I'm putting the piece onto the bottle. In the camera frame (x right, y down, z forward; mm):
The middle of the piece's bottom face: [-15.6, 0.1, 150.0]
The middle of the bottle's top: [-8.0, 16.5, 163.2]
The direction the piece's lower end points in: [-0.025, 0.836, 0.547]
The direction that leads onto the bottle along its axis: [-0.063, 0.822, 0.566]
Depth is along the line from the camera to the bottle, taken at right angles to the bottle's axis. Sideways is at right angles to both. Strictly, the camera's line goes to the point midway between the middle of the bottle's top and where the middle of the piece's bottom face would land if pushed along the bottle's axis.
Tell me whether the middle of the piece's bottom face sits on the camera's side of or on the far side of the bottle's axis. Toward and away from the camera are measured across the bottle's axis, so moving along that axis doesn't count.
camera's side
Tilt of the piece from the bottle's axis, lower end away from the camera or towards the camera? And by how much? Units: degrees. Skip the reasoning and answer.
1° towards
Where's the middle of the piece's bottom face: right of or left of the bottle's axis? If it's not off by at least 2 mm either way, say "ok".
left
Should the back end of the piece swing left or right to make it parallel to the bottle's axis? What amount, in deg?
2° right
